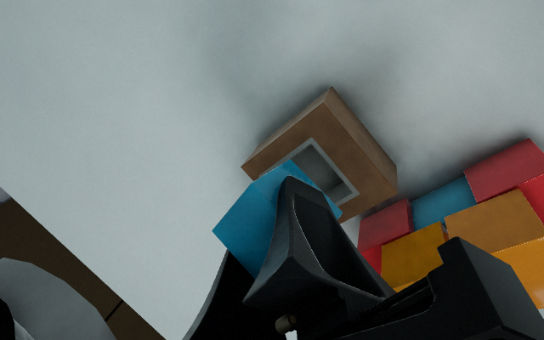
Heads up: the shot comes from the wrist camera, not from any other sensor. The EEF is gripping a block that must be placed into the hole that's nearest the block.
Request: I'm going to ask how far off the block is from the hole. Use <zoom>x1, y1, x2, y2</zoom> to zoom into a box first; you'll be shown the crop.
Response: <zoom>210, 110, 400, 300</zoom>
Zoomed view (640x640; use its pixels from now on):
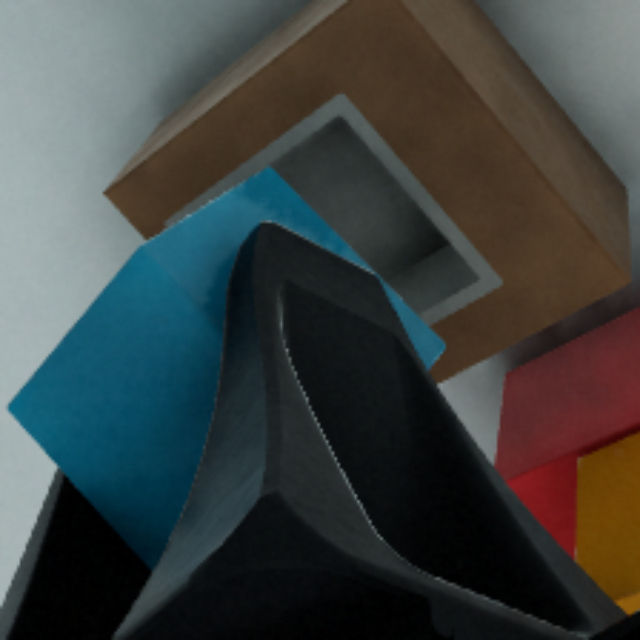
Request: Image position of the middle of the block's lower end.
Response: (284, 325)
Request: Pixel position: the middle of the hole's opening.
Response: (327, 252)
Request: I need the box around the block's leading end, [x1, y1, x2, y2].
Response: [142, 163, 448, 474]
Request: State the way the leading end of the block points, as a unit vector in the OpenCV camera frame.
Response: [0.48, -0.30, 0.83]
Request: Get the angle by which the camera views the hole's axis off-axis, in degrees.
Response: 32.1
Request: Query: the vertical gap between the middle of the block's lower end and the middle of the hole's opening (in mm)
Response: 30.1
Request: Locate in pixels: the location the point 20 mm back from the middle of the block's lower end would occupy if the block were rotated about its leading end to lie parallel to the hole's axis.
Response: (253, 398)
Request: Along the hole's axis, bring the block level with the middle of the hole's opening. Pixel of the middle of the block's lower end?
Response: (321, 238)
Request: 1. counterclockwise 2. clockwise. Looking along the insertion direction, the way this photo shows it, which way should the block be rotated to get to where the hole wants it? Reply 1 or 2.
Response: 2
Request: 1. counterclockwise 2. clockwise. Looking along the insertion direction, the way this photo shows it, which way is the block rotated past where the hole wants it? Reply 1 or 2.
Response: 1
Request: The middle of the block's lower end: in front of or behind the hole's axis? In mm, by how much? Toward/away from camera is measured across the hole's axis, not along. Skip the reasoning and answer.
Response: 2.4 mm in front
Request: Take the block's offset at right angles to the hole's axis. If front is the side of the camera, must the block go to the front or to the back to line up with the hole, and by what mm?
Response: To the back, 2.4 mm.
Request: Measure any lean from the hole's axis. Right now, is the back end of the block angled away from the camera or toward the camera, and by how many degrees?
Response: Toward the camera, 4.0 degrees
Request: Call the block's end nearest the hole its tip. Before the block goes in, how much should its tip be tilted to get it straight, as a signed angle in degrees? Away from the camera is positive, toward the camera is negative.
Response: -4.0°
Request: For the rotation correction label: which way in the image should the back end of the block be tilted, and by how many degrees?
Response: Right, 13.7°
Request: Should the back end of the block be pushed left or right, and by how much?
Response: Right, 13.7°
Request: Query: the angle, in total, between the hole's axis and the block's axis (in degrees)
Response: 14.2
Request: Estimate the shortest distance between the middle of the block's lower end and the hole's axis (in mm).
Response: 3.1
